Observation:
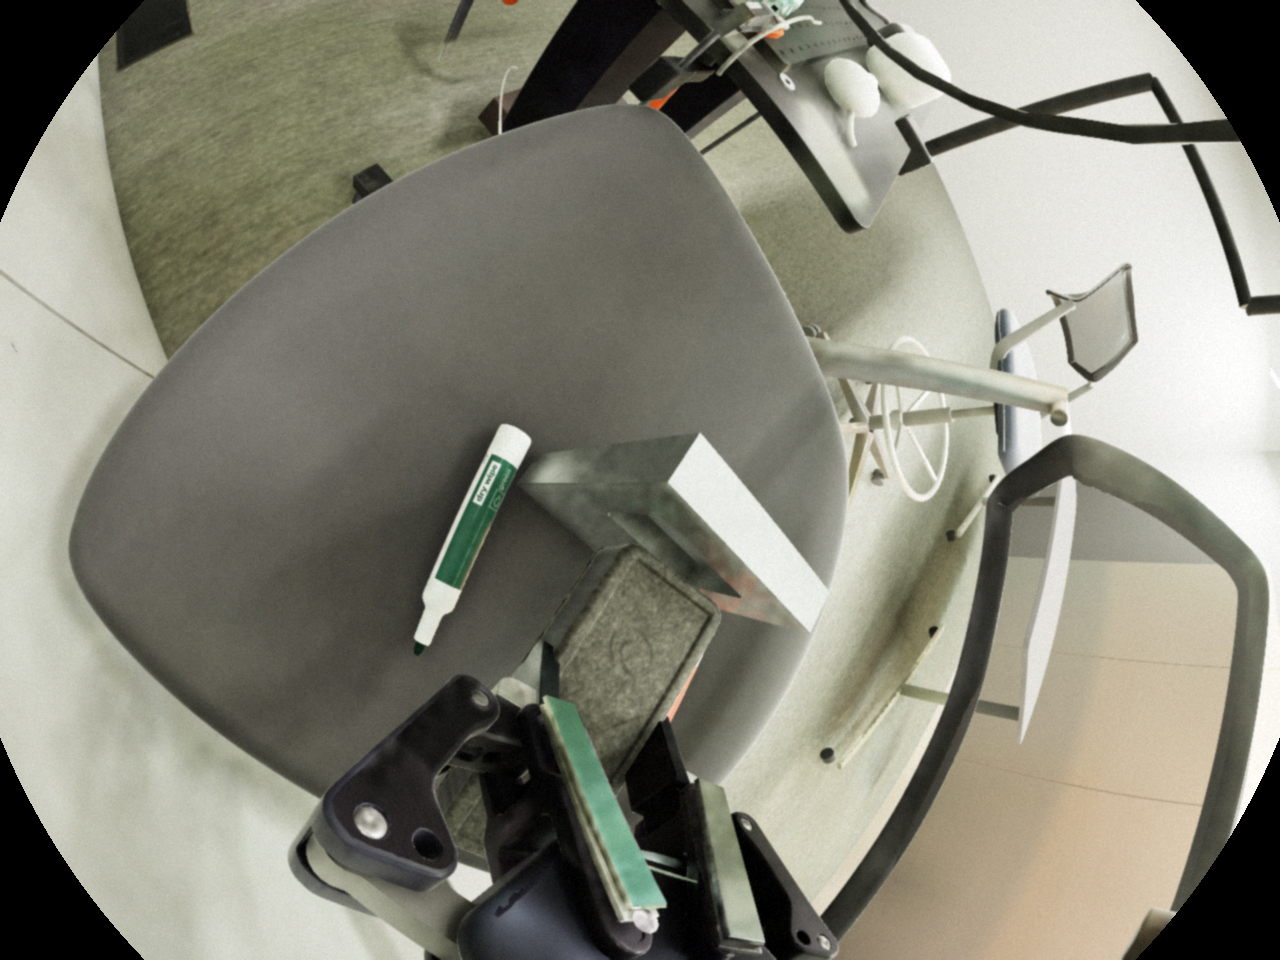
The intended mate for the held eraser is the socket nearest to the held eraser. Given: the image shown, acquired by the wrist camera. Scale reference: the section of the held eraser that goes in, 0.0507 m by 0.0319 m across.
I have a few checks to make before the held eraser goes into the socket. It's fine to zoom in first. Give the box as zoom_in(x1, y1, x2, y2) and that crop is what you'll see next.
zoom_in(550, 370, 890, 710)
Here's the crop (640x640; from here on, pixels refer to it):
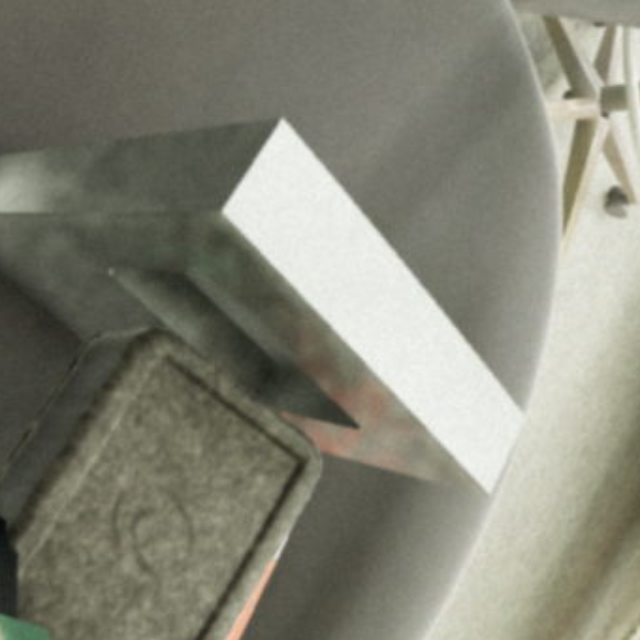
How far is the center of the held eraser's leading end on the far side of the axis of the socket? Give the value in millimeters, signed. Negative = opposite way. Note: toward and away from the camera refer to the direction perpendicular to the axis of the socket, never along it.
2
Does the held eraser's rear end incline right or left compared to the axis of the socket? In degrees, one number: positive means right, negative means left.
1.1
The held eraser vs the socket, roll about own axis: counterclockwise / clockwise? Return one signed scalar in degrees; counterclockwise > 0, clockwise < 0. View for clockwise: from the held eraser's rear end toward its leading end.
11.3
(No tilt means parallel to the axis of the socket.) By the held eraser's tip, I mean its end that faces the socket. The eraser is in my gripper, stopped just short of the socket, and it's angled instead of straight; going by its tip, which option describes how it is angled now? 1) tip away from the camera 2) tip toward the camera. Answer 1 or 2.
1
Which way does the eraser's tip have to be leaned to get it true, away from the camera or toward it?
Toward
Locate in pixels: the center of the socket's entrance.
(234, 350)
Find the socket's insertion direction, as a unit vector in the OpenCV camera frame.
[0.53, -0.77, 0.36]
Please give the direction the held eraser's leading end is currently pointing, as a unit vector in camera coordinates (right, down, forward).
[0.51, -0.77, 0.39]
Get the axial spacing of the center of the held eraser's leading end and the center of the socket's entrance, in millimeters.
8 mm
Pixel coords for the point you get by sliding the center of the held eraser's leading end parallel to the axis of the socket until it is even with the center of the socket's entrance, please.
(233, 352)
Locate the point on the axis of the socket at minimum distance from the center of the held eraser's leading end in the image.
(214, 384)
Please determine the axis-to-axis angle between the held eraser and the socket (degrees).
2.0 degrees
